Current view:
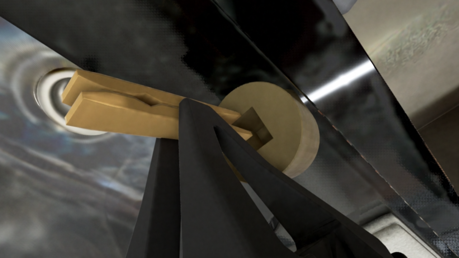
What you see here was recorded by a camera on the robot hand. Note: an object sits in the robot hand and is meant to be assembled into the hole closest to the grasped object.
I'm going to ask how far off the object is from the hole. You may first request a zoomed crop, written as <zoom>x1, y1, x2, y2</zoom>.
<zoom>190, 70, 290, 170</zoom>
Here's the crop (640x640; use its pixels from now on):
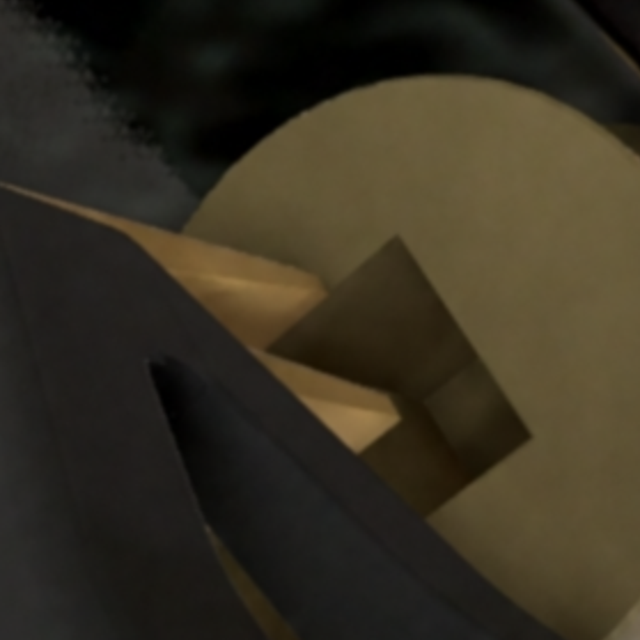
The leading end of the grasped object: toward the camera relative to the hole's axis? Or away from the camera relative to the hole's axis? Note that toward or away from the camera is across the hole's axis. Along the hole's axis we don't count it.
away
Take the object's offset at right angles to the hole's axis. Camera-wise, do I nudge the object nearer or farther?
nearer
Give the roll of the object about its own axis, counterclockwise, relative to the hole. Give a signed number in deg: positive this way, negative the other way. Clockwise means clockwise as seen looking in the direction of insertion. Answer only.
-2
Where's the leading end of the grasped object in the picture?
[312, 382]
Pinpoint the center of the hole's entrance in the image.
[386, 393]
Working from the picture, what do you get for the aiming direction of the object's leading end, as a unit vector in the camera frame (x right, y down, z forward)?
[0.57, 0.11, 0.81]
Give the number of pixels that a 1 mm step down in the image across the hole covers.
12.3
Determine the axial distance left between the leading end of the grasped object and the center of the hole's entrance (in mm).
1.3 mm
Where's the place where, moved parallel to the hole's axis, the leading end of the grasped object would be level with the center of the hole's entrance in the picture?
[319, 384]
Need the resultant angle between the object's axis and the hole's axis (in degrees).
3°
